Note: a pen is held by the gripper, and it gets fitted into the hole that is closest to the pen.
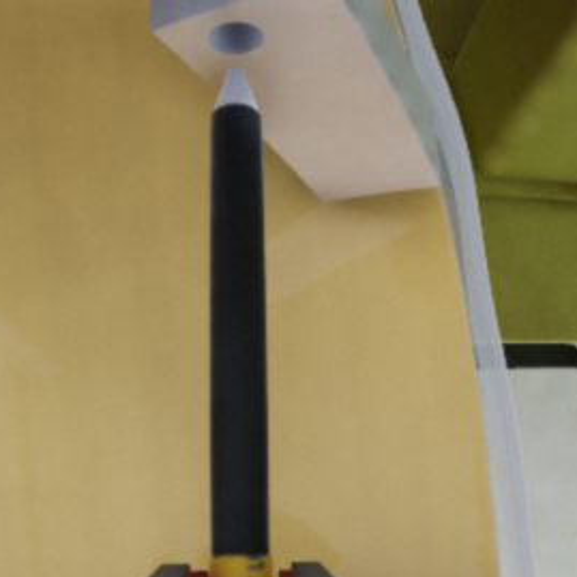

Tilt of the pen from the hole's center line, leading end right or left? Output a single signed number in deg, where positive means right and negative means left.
1
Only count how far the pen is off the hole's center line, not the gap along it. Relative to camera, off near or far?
Far
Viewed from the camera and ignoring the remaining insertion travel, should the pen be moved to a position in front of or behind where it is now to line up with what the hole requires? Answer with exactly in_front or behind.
in_front
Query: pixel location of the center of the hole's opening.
x=235, y=38
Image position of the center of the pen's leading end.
x=235, y=66
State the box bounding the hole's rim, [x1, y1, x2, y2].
[207, 22, 264, 53]
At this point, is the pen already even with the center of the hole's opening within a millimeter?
Yes
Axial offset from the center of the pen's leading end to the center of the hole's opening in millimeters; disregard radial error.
1 mm
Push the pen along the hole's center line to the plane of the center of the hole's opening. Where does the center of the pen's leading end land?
x=235, y=64
